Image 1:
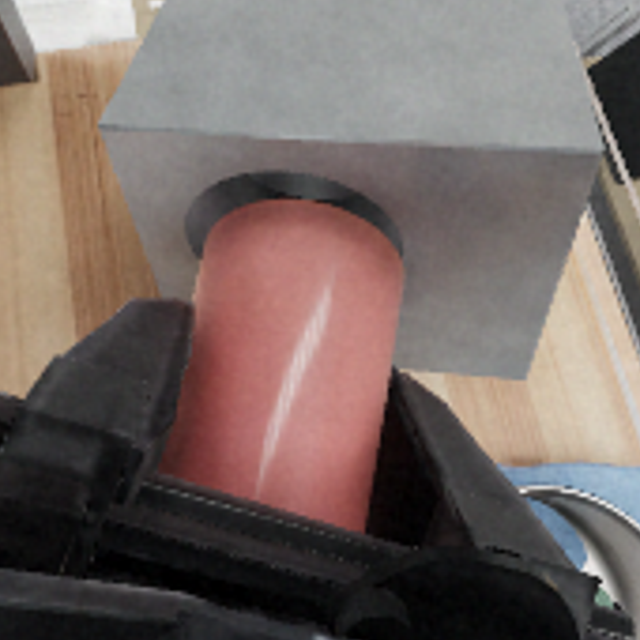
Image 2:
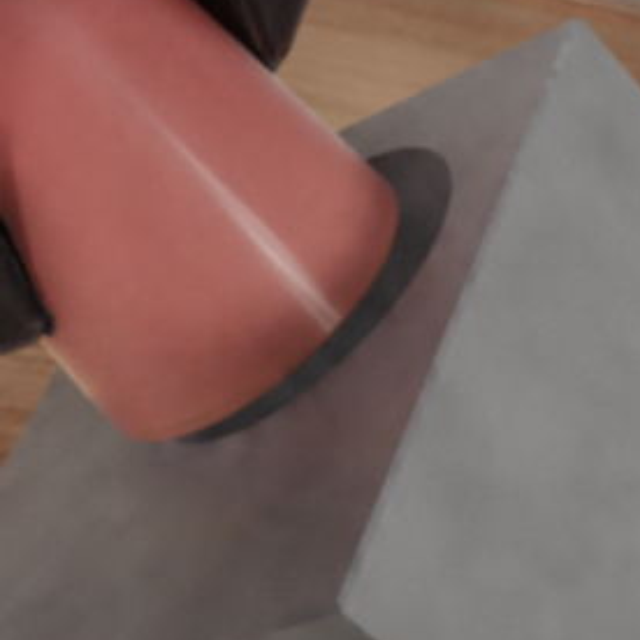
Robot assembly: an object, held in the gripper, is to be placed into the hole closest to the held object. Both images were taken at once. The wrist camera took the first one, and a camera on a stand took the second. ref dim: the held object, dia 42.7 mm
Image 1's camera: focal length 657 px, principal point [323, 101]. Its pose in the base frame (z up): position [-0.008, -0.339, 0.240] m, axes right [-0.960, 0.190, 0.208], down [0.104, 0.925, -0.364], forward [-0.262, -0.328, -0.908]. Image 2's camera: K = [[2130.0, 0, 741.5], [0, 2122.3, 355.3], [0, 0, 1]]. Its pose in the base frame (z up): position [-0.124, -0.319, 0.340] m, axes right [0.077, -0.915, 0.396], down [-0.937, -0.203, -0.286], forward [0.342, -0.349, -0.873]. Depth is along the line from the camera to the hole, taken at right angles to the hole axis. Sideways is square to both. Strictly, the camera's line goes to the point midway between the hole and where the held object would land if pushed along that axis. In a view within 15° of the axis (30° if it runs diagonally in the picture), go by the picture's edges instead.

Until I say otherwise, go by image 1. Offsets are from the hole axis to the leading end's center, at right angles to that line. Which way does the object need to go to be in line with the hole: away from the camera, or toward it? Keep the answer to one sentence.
It needs to go toward the camera.

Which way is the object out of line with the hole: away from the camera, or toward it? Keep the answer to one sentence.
It is out of line away from the camera.

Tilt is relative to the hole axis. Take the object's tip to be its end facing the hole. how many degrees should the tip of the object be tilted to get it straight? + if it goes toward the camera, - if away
+4°

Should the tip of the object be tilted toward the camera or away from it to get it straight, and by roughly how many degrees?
Toward the camera, 4°

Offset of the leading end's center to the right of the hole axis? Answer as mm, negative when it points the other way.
+2.9
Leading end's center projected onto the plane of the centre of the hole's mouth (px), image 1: [304, 260]
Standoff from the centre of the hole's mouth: 2.1 mm
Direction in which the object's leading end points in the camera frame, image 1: [0.13, -0.61, 0.78]
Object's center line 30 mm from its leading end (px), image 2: [78, 121]
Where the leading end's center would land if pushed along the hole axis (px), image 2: [265, 315]
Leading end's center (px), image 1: [303, 268]
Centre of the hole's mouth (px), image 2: [300, 290]
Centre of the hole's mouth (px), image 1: [293, 245]
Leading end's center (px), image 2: [253, 303]

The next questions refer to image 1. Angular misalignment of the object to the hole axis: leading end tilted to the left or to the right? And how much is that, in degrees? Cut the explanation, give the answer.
Right, 1 deg
